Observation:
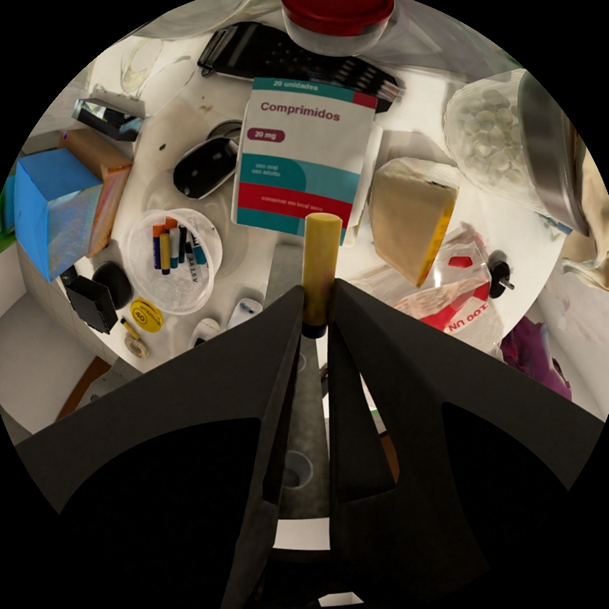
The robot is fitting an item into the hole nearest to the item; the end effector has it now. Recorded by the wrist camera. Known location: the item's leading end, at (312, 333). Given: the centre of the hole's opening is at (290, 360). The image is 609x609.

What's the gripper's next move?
Tilt the item's back end 5° to the right, pivoting on its leading end. Move the item 6.2 mm to the left. Then slide it straight in.
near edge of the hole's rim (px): (288, 371)
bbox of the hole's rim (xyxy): [276, 350, 304, 371]
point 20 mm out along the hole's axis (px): (296, 325)
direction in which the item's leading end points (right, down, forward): [-0.05, 0.80, 0.60]
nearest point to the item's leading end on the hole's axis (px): (296, 329)
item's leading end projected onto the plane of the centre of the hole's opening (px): (305, 364)
